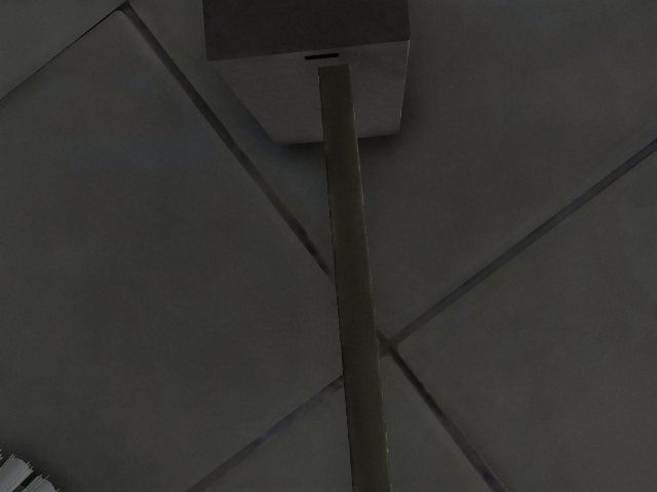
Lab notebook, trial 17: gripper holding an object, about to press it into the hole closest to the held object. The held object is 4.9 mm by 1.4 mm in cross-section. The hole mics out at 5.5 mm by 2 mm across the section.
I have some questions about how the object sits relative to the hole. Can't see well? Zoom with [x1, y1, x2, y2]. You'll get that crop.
[240, 0, 510, 270]
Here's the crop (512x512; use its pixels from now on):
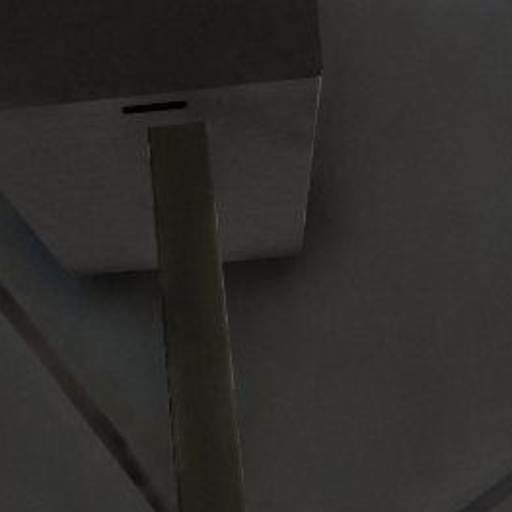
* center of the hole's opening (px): [154, 107]
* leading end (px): [177, 128]
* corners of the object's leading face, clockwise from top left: [146, 128], [207, 120], [208, 129], [148, 136]
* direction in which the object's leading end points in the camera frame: [-0.08, -0.95, 0.29]
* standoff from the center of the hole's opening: 3.3 mm
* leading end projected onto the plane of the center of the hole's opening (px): [174, 88]
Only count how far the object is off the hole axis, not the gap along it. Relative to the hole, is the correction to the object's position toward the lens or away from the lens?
Away from the lens
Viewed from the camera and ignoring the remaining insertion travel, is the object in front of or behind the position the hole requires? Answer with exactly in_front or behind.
in_front
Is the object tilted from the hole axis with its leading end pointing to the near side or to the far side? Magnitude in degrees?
14° to the far side
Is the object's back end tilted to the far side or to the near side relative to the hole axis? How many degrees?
14° to the near side
